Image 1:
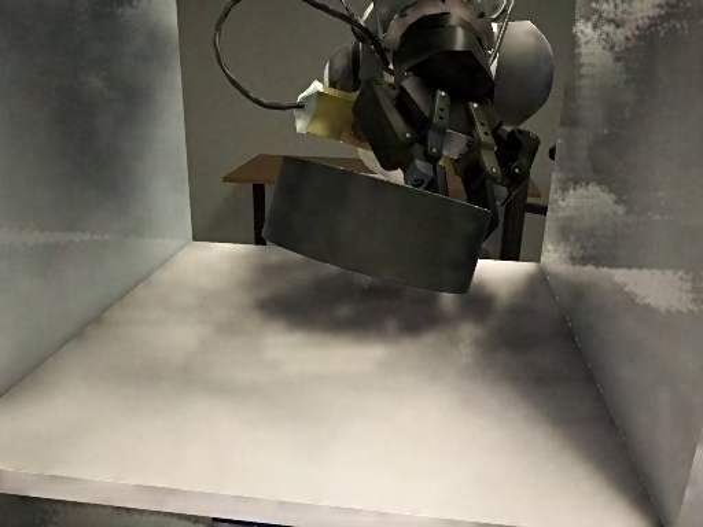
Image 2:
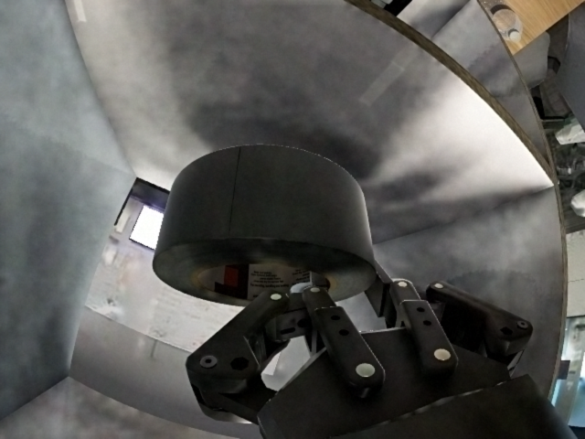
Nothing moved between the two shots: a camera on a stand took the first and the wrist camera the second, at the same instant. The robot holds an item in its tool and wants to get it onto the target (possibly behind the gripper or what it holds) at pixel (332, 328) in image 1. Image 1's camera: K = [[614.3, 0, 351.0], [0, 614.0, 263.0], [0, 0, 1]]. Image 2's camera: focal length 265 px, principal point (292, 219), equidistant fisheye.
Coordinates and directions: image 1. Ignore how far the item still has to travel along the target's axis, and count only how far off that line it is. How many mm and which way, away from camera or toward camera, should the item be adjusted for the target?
17.1 mm toward the camera.

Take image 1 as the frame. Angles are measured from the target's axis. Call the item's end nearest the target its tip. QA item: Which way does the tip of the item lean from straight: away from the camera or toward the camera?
The tip leans 14° toward the camera.

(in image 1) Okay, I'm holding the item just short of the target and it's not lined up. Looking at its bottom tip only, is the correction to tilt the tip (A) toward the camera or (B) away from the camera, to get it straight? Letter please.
B

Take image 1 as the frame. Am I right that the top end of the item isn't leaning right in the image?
No

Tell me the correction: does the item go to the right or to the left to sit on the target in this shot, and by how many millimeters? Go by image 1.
To the left, 18.5 millimeters

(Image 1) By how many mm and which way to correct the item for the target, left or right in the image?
18.5 mm left

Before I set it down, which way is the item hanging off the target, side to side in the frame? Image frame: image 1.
Right
